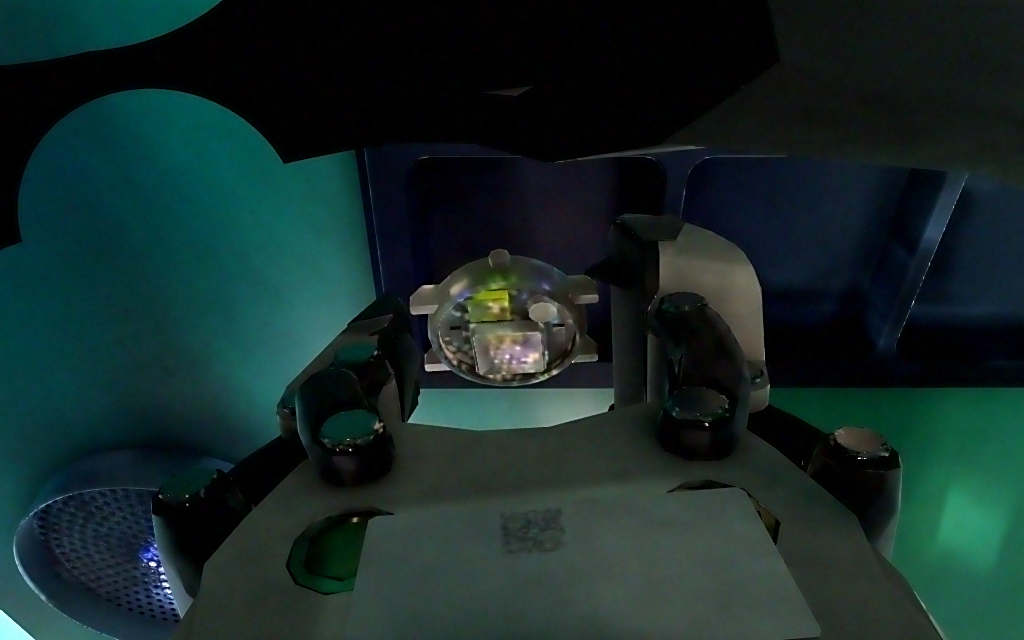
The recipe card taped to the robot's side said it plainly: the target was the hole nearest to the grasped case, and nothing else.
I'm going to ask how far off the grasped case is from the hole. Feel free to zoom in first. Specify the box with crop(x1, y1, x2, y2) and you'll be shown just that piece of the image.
crop(130, 0, 750, 620)
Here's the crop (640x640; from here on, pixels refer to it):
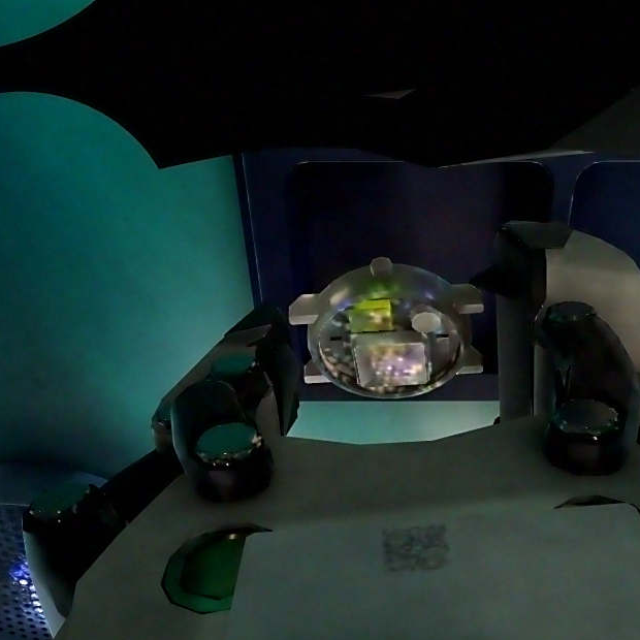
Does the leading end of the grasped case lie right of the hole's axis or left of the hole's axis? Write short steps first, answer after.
Leading end at [389, 318], hole at [416, 278]
Gap along the axis ≈ 17.1 mm
Pushed straight in, it lands at [389, 277]
Its miss has a component of 27.3 px left
Scale that way ≈ 3.97 px/mm
Offset = 27.3 / 3.97 = 6.9 mm
Answer: left
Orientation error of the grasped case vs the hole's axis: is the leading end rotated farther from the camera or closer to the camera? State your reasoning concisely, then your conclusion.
If it were straight, the grasped case would be seen about 37° from end-on
It's seen about 45° from end-on
Its tail end leans 45 - 37 = 8° farther from the camera, so its leading end points closer to the camera
Answer: closer
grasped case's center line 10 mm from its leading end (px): [389, 350]
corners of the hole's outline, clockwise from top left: [282, 161], [556, 161], [525, 372], [303, 373]
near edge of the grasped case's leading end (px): [387, 259]
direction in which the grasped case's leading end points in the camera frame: [-0.01, -0.72, 0.69]
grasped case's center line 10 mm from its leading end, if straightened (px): [389, 345]
